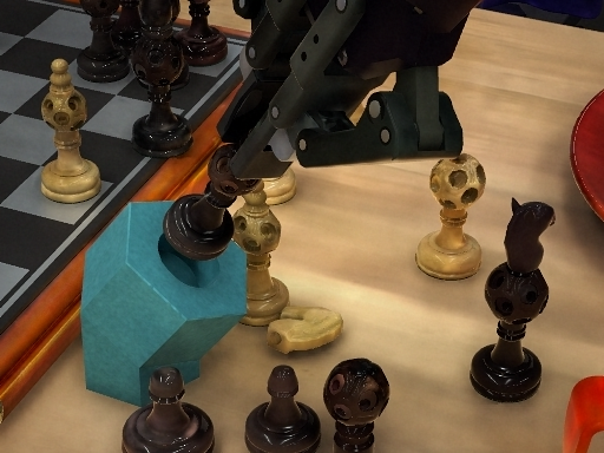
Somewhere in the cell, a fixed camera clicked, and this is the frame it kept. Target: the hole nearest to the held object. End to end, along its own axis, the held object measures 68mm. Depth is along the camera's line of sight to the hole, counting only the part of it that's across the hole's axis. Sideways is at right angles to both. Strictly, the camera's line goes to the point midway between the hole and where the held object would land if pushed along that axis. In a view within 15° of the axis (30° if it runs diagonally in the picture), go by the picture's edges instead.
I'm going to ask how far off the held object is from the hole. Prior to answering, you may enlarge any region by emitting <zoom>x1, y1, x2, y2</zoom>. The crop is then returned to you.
<zoom>90, 110, 320, 340</zoom>
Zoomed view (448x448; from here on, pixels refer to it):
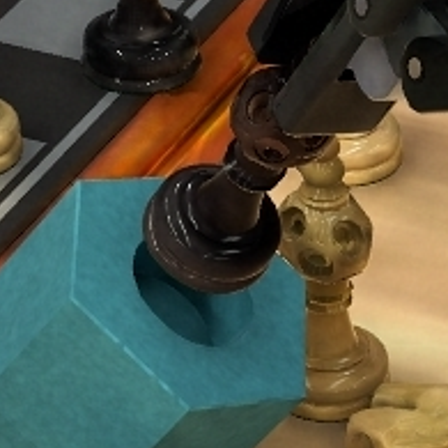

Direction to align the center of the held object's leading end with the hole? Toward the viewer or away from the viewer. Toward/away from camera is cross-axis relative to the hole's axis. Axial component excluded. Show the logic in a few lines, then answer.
Leading end at (205, 238), hole at (193, 287)
Gap along the axis ≈ 15.3 mm
Pushed straight in, it lands at (165, 280)
Its miss has a component of 13.6 px toward the viewer
Scale that way ≈ 3.1 px/mm
Offset = 13.6 / 3.1 = 4.4 mm
Final answer: away

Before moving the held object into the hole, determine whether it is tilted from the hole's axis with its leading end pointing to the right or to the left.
right

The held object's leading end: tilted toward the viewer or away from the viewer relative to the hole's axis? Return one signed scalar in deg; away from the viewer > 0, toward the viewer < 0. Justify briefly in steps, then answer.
Leading end at (205, 238)
30 mm back along its center line: (259, 154)
If it were straight, that would be at (286, 153)
The difference has a component of 16.4 px toward the viewer
At about 3.04 px/mm, that's 16.4 / 3.04 = 5.4 mm
Its back end leans asin(5.4 / 30) = 10° that way, so its leading end points away from the viewer
Final answer: 10

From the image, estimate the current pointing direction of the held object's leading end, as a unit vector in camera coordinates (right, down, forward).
[-0.40, 0.56, 0.73]

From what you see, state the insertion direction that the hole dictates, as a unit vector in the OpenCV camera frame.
[-0.57, 0.57, 0.59]

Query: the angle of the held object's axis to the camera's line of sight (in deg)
41°
